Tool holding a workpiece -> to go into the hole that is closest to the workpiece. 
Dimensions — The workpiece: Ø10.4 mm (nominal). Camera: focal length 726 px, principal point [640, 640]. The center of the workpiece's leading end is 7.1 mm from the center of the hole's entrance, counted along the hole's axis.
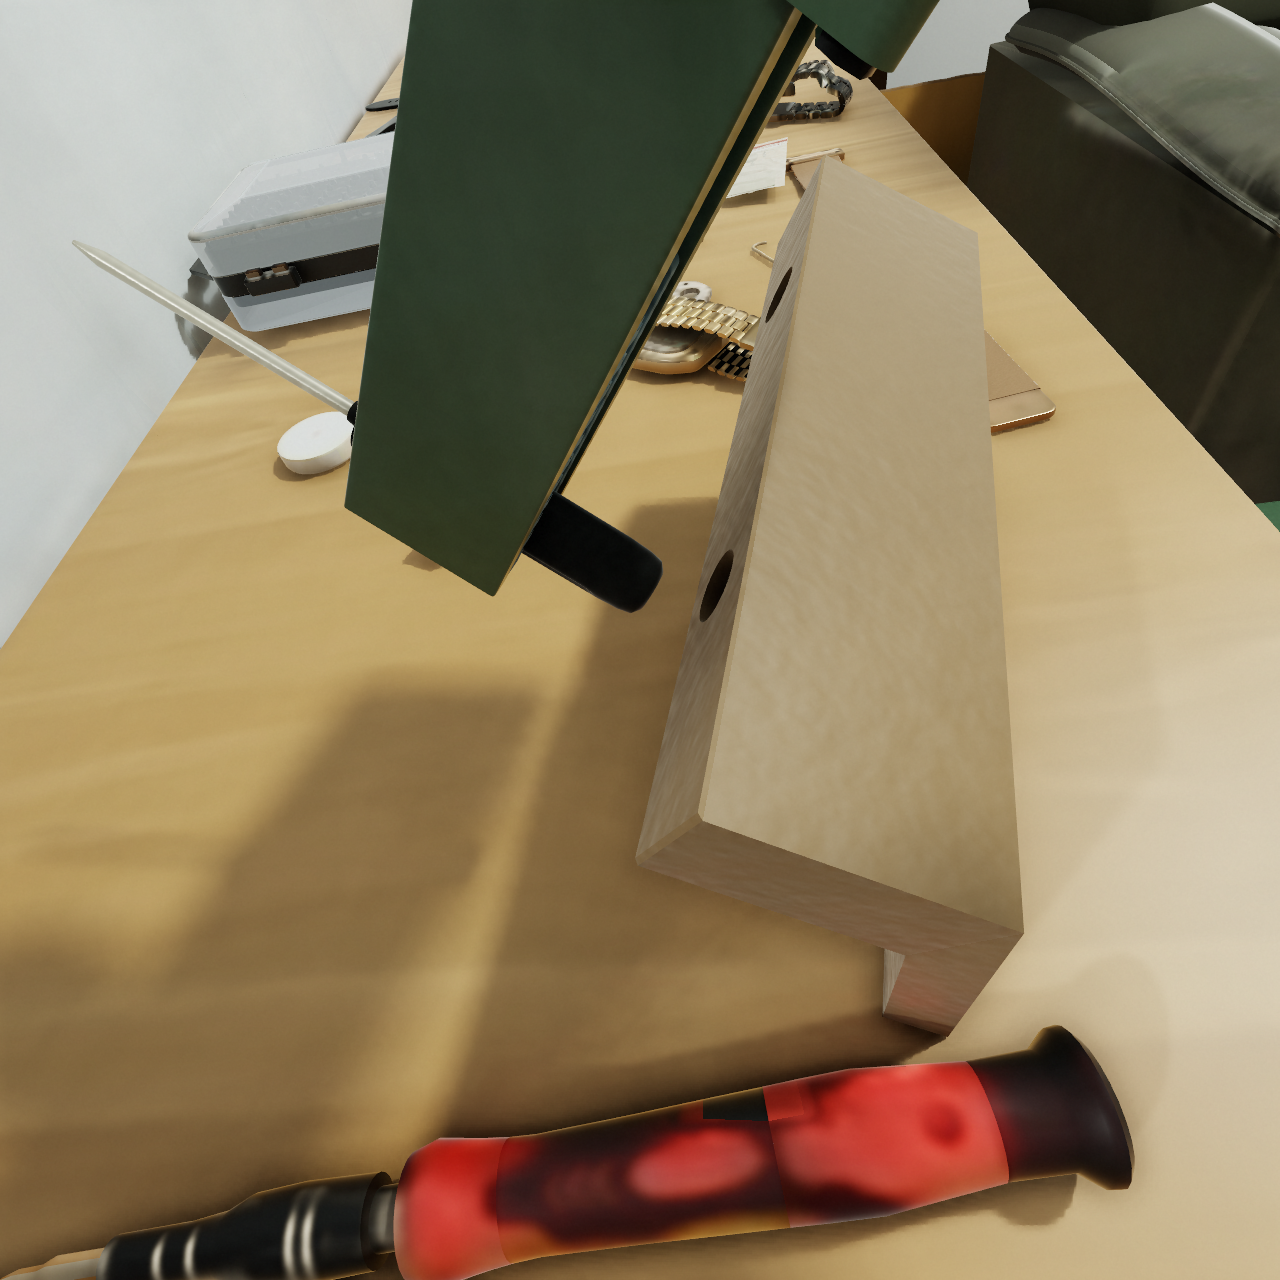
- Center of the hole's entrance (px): [716, 585]
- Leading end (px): [651, 590]
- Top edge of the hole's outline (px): [731, 549]
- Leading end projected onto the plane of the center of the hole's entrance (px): [694, 607]
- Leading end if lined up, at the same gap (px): [670, 567]
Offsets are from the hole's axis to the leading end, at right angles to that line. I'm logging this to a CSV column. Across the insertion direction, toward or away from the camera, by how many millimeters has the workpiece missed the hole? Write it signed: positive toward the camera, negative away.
-9
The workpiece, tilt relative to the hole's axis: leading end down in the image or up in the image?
Down
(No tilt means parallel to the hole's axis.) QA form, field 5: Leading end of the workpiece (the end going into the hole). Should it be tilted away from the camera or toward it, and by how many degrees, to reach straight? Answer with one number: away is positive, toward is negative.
2°
